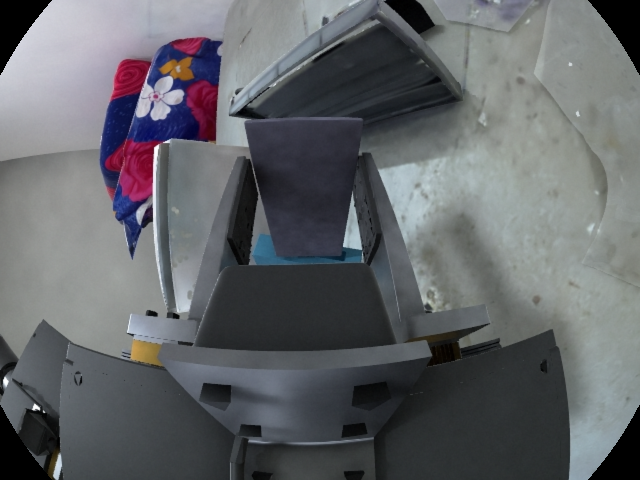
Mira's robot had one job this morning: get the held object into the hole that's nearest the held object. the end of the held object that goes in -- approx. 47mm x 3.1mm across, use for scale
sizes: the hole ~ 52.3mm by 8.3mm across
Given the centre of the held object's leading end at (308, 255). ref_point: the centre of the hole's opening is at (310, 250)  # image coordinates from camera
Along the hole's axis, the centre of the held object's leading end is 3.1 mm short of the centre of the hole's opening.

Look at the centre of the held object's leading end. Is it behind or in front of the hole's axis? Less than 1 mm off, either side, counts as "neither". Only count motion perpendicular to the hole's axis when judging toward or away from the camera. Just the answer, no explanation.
In front
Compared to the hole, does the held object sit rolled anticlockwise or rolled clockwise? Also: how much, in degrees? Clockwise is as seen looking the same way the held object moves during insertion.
Anticlockwise, 12°
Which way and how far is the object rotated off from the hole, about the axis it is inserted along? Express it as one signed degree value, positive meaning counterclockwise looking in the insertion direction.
+12°
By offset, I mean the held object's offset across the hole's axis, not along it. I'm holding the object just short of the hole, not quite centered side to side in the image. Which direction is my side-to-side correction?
Rightward.
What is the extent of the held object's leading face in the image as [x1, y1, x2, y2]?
[276, 253, 341, 257]
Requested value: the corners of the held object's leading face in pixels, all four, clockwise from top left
(276, 254), (340, 253), (341, 256), (276, 257)
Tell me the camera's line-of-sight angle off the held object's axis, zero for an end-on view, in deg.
29°
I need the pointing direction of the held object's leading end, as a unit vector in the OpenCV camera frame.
[-0.02, 0.54, 0.84]
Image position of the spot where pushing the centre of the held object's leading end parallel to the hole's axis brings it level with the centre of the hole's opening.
(308, 257)
